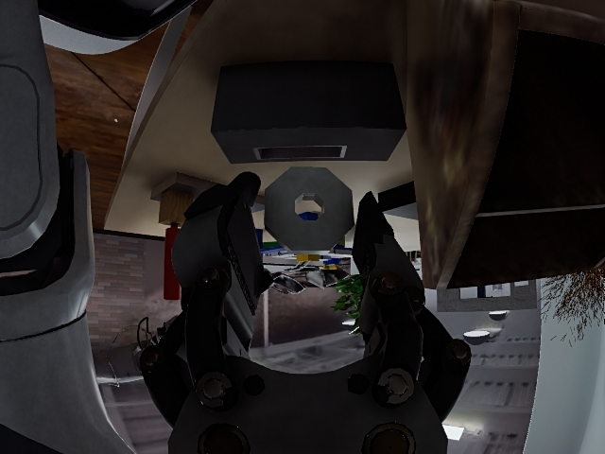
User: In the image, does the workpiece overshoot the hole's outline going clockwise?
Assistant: Yes.
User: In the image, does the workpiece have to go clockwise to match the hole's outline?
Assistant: No.
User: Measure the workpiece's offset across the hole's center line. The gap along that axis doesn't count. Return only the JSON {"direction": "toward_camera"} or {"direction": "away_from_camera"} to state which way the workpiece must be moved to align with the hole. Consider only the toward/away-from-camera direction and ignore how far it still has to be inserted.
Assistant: {"direction": "away_from_camera"}
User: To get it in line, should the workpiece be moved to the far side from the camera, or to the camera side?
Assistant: To the far side from the camera, 10.3 mm.
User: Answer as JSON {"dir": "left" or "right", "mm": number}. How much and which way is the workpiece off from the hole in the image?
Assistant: {"dir": "right", "mm": 3.8}
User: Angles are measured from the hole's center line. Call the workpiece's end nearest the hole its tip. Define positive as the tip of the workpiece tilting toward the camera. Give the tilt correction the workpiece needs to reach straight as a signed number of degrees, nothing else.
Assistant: 5
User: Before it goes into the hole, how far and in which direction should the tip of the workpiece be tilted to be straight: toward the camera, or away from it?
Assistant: 5° toward the camera
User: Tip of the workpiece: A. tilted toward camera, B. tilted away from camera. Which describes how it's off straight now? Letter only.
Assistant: B
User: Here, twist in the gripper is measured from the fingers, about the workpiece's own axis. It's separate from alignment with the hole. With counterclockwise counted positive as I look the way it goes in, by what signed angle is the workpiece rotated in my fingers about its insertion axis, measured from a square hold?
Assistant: -6°
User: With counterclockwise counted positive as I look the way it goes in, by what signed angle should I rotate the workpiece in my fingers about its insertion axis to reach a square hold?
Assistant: 6°
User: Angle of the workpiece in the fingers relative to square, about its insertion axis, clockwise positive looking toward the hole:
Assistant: +6°
